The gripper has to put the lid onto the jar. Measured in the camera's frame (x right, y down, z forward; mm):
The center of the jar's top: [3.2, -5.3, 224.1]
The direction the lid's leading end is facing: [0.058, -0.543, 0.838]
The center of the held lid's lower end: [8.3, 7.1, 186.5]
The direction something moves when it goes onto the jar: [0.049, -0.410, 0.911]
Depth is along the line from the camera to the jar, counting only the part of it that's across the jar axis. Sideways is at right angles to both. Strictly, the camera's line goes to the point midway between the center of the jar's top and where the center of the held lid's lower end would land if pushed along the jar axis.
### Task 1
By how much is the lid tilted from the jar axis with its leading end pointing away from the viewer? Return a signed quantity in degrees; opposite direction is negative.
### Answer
-9

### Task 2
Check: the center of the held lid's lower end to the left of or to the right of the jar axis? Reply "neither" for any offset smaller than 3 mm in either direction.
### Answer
Right

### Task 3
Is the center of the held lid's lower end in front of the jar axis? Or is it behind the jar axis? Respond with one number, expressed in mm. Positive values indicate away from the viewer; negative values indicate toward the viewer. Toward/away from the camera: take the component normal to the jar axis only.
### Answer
-4.4
